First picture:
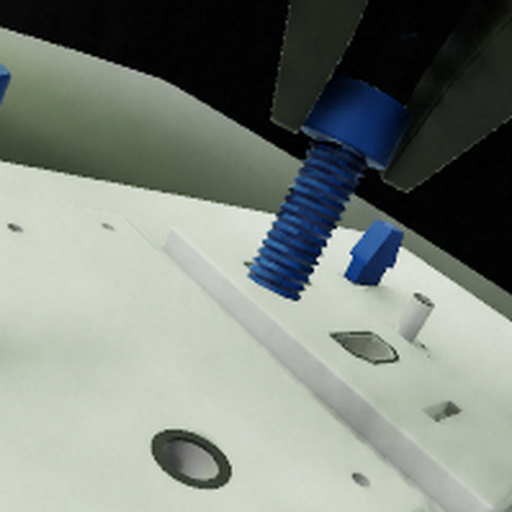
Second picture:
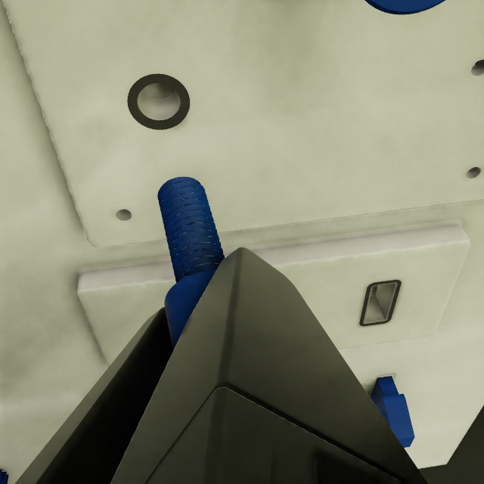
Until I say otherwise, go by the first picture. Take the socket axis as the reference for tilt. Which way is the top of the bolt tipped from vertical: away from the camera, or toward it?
away

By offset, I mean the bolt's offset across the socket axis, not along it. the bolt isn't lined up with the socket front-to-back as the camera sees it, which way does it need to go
forward, toward the camera

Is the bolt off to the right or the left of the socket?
It's off to the left.
